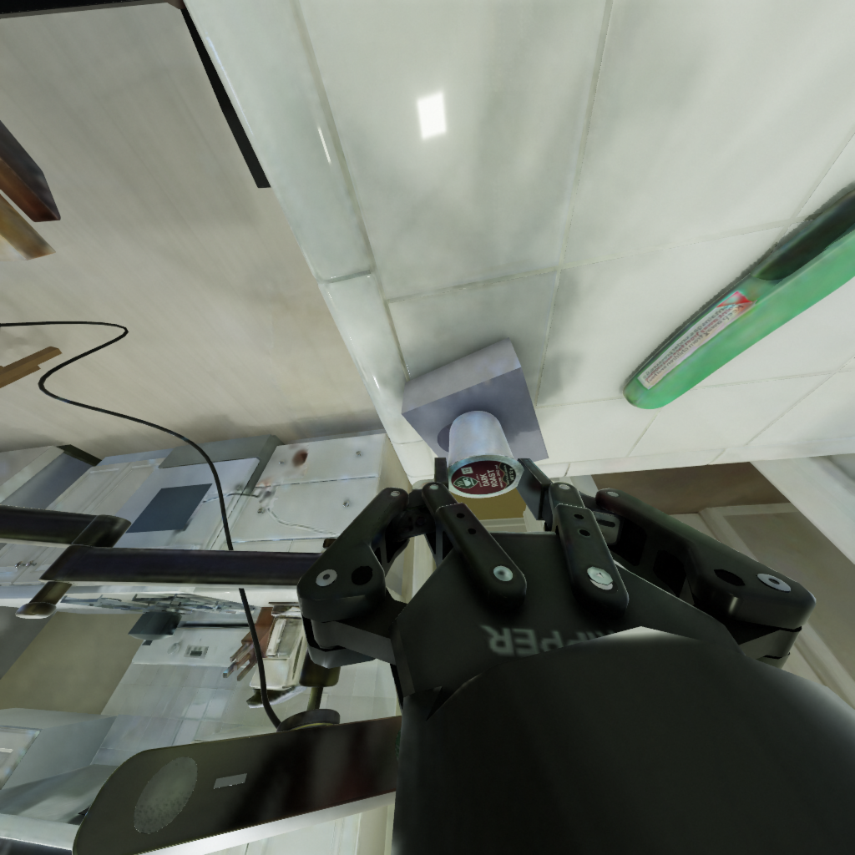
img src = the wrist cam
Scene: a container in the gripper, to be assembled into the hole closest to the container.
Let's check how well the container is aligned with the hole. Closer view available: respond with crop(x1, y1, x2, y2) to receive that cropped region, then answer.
crop(440, 290, 610, 460)
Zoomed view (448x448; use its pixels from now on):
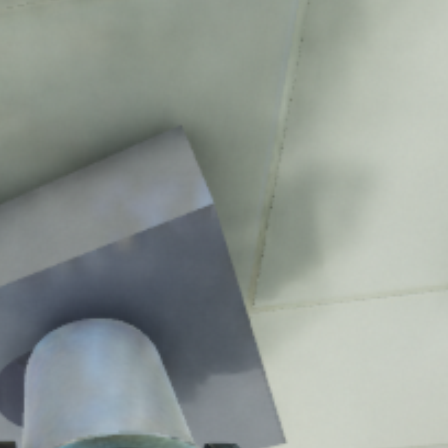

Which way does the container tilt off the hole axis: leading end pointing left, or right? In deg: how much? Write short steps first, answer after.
Leading end at [89, 359]
30 mm back along its center line: [103, 444]
If it were straight, that would be at [102, 445]
The difference has a component of 1.2 px right
At about 3.94 px/mm, that's 1.2 / 3.94 = 0.3 mm
Its rear end leans asin(0.3 / 30) = 1° that way, so its leading end points left
Answer: Left, 1 degree

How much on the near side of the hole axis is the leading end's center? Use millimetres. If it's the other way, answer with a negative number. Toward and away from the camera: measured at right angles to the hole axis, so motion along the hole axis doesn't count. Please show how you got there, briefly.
Leading end at [89, 359], hole at [62, 392]
Gap along the axis ≈ 0.4 mm
Pushed straight in, it lands at [89, 358]
Its miss has a component of 30.0 px to the near side
Scale that way ≈ 2.17 px/mm
Offset = 30.0 / 2.17 = 13.8 mm
Answer: 13.8

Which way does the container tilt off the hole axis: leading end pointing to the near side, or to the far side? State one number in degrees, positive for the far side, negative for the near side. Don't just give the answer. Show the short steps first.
If it were straight, the container would be seen about 48° from end-on
It's seen about 47° from end-on
Its rear end leans 48 - 47 = 1° to the near side, so its leading end points to the far side
Answer: 1
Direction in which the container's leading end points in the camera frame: [0.01, -0.73, 0.69]
